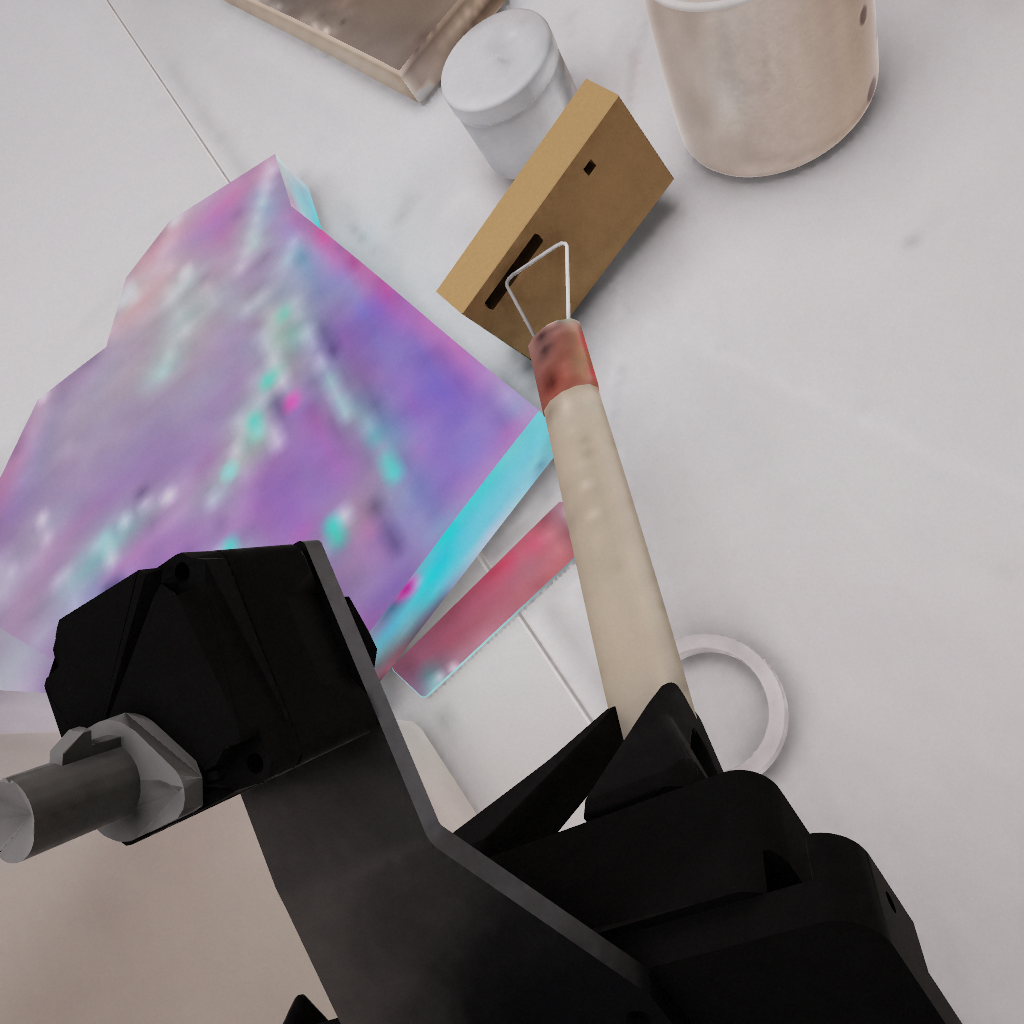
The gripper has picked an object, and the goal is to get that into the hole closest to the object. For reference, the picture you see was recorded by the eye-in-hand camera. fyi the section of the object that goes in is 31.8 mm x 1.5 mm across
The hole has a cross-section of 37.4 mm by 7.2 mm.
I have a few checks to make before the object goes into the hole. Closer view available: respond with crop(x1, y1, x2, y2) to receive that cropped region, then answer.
crop(360, 120, 810, 570)
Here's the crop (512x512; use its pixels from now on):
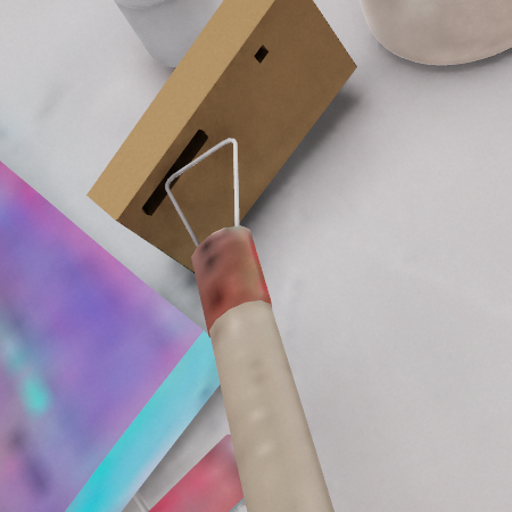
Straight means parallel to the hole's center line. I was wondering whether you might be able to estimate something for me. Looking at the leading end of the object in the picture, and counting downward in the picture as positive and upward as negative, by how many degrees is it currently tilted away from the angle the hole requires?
-21°
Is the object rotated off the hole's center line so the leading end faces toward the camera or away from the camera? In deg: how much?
20° away
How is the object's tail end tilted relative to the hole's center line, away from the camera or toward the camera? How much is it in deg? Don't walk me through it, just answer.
20° toward
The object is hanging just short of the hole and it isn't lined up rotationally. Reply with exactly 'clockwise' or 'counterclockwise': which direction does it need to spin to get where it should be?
counterclockwise
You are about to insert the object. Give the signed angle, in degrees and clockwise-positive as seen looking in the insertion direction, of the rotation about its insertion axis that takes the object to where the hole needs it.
-7°
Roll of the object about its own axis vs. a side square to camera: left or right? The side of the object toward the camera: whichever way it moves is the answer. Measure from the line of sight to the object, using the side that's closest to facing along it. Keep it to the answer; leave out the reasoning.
left
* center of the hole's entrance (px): [174, 173]
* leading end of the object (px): [198, 158]
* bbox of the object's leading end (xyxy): [167, 135, 230, 179]
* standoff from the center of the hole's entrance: 6.2 mm
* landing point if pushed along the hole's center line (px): [188, 150]
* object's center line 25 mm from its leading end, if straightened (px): [240, 189]
